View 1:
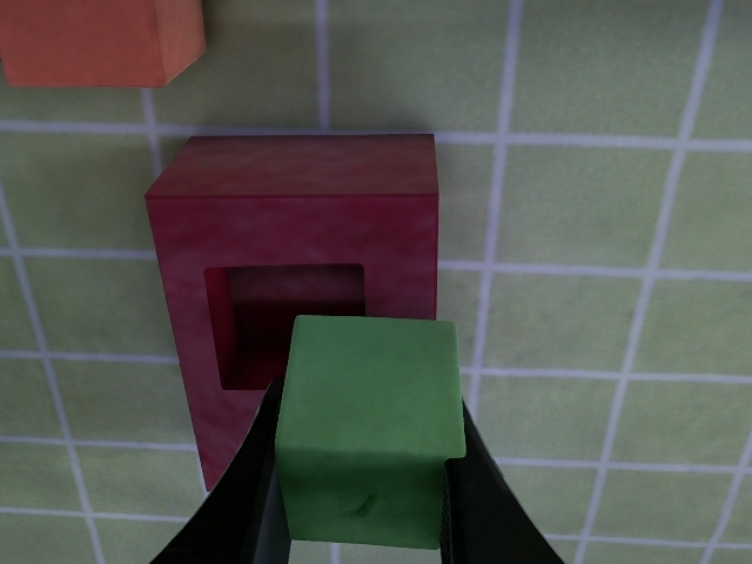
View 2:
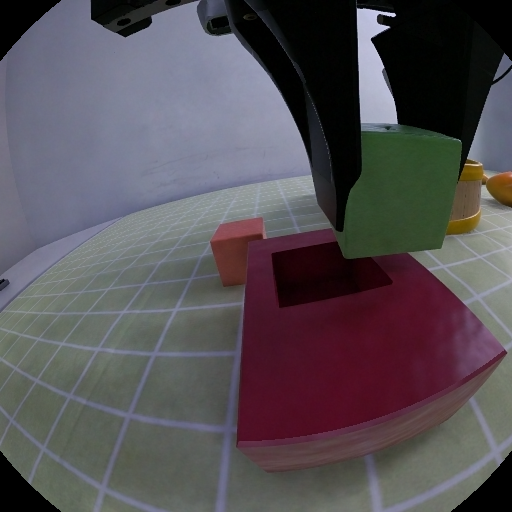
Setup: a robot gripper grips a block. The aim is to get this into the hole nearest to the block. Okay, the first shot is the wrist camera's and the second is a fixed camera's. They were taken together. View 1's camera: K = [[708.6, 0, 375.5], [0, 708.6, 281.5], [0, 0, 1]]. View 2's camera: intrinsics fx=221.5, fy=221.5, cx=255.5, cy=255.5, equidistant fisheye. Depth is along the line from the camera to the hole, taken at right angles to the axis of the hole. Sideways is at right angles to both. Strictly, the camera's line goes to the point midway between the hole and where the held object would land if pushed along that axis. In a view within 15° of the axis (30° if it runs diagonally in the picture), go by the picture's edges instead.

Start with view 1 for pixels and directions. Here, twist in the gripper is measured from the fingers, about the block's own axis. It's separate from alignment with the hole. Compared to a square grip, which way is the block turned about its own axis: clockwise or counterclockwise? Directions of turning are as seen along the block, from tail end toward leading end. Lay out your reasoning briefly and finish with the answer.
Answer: Across its leading end, its midline runs from [293, 366] to [445, 377]
Square in the fingers, that would run from [294, 372] to [446, 371]
So it's rolled about 7° clockwise
Final answer: Clockwise
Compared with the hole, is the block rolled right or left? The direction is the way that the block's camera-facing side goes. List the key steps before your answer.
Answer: Across its leading end, its midline runs from [293, 366] to [445, 377]
Matched to the hole, that would run from [294, 372] to [446, 371]
So it's rolled about 6° right
Final answer: Right
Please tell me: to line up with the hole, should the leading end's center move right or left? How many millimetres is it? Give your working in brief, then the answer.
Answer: Leading end at [370, 372], hole at [288, 330]
Gap along the axis ≈ 13.4 mm
Pushed straight in, it lands at [372, 338]
Its miss has a component of 84.5 px right
Scale that way ≈ 4.04 px/mm
Offset = 84.5 / 4.04 = 20.9 mm
Final answer: Left, 20.9 mm
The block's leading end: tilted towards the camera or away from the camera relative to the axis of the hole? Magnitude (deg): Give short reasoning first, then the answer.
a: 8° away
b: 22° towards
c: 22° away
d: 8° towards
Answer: If it were straight, the block would be seen about 38° from end-on
It's seen about 46° from end-on
Its tail end leans 46 - 38 = 8° away from the camera, so its leading end points towards the camera
Final answer: d
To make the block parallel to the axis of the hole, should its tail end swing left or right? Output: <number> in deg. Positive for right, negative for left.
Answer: -3
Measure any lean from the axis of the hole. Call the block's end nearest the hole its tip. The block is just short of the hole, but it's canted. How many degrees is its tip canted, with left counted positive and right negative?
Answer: +3°
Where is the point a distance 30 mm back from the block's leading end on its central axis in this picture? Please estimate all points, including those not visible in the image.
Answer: [366, 482]
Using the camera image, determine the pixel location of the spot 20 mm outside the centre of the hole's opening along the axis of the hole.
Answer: [275, 381]
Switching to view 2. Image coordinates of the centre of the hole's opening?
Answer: [324, 265]
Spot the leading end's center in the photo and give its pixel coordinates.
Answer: [378, 225]
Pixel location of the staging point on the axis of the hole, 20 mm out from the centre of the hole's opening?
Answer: [320, 213]
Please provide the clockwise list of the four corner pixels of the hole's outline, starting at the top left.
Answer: [269, 252], [352, 238], [395, 283], [277, 308]
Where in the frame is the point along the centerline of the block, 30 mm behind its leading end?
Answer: [383, 139]
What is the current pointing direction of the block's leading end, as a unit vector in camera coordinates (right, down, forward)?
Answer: [0.16, 0.81, 0.56]
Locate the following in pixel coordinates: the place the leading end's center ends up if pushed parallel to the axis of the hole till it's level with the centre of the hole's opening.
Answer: [377, 259]
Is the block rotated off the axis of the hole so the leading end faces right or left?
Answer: Left
